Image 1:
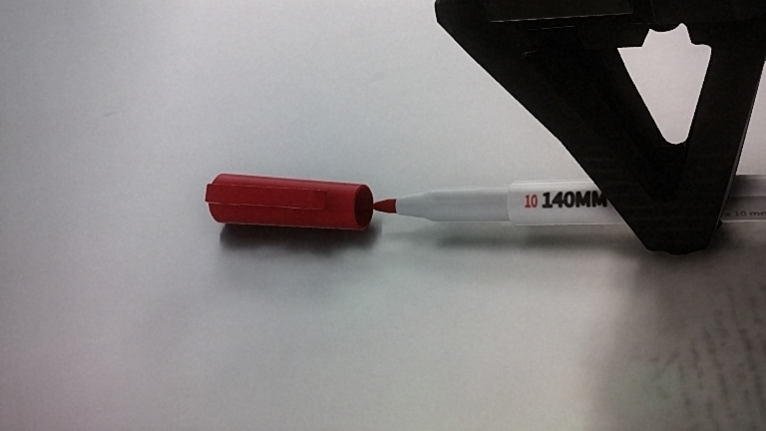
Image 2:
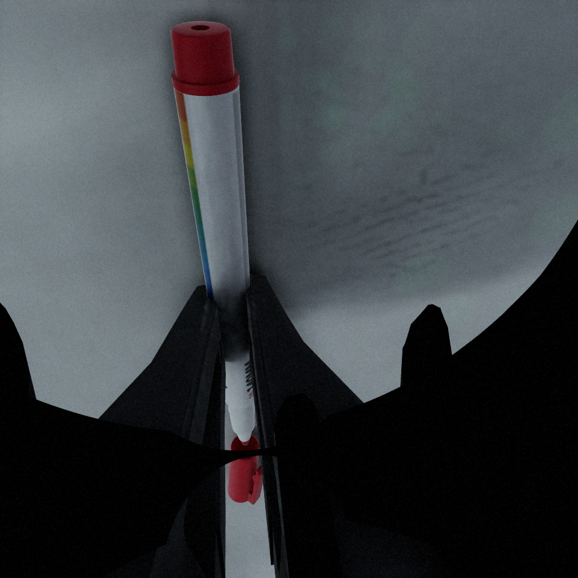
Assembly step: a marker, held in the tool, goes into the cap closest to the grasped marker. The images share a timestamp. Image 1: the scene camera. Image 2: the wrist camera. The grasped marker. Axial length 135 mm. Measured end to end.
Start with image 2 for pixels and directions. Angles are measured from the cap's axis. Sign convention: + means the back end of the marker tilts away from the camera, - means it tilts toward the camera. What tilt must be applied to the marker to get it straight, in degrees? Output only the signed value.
+2
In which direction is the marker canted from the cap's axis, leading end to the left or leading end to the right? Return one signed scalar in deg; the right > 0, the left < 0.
5
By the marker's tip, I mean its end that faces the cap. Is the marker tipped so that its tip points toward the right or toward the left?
Its tip points toward the right.
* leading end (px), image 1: (373, 206)
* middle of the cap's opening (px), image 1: (363, 207)
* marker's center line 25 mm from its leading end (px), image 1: (472, 204)
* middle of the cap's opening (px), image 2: (245, 446)
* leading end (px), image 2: (245, 444)
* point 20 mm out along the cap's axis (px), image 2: (247, 419)
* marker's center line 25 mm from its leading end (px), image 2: (241, 411)
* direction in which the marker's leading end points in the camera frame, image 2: [-0.03, 0.71, 0.71]
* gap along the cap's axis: 2.6 mm
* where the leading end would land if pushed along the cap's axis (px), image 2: (245, 447)
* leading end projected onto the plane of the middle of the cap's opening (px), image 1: (363, 205)
